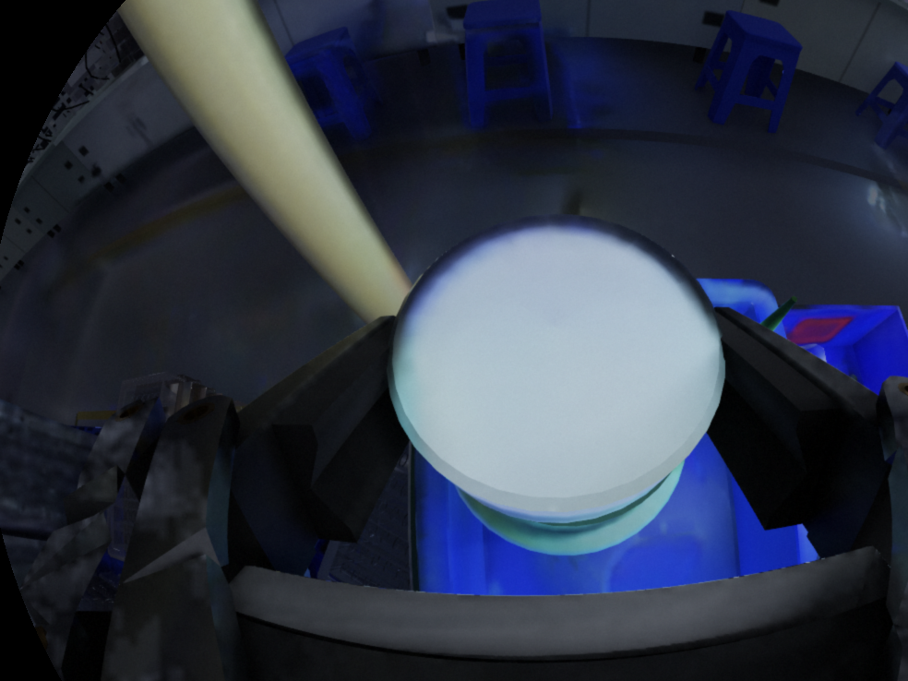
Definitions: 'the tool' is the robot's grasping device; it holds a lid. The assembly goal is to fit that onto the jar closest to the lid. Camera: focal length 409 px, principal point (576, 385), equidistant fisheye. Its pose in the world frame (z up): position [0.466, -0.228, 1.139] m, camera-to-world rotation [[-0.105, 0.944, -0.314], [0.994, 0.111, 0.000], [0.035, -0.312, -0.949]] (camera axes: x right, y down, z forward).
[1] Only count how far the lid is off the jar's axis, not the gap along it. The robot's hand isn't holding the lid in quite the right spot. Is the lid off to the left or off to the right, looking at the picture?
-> It's off to the left.
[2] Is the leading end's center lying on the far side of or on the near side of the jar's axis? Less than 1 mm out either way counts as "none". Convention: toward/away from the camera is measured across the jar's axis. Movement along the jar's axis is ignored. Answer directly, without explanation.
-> far side
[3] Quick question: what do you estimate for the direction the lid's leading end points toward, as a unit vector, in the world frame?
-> [0.12, 0.02, -0.99]
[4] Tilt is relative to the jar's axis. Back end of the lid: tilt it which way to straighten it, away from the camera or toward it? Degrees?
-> Toward the camera, 7°
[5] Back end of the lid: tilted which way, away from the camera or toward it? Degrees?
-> Away from the camera, 7°
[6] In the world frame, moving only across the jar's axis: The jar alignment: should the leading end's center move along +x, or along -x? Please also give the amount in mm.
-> +x, 3.4 mm
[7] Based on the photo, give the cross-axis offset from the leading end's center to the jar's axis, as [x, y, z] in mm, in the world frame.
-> [3.4, 3.1, 0.0]
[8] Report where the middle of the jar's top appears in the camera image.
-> (568, 396)
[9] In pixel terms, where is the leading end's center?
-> (556, 374)
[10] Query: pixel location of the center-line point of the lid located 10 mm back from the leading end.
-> (555, 352)
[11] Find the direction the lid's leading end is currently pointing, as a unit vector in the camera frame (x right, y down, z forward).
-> [-0.03, 0.42, 0.91]
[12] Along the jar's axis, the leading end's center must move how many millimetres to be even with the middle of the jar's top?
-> 5.6 mm
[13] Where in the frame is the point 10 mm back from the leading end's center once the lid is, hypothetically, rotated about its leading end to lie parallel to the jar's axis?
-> (556, 357)
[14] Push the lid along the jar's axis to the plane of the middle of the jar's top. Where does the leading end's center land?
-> (556, 382)
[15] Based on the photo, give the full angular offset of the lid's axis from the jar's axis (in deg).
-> 7°
